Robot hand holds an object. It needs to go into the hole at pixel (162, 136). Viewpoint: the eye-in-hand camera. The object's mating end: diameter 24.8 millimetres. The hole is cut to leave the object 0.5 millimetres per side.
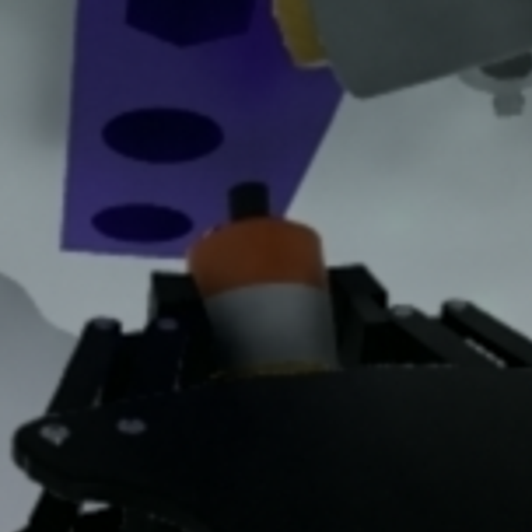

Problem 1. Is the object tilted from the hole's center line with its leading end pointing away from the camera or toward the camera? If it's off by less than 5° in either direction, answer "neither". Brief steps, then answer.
Leading end at (247, 189)
30 mm back along its center line: (260, 320)
If it were straight, that would be at (247, 323)
The difference has a component of 2.7 px toward the camera
At about 1.58 px/mm, that's 2.7 / 1.58 = 1.7 mm
Its tail end leans asin(1.7 / 30) = 3° that way, so its leading end points away from the camera
Answer: neither
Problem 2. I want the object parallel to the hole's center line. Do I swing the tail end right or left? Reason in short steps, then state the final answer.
Leading end at (247, 189)
30 mm back along its center line: (260, 320)
If it were straight, that would be at (247, 323)
The difference has a component of 12.8 px right
At about 5.26 px/mm, that's 12.8 / 5.26 = 2.4 mm
Its tail end leans asin(2.4 / 30) = 5° that way, so its leading end points left
Answer: Left
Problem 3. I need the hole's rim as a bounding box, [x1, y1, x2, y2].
[101, 107, 223, 163]
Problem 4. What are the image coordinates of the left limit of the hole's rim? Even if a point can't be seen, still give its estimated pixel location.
(101, 136)
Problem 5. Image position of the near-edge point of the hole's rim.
(161, 106)
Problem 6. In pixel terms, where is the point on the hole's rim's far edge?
(164, 163)
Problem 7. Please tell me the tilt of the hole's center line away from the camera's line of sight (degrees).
62°
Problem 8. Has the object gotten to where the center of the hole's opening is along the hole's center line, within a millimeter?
No
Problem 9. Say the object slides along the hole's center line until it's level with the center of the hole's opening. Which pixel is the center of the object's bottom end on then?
(247, 140)
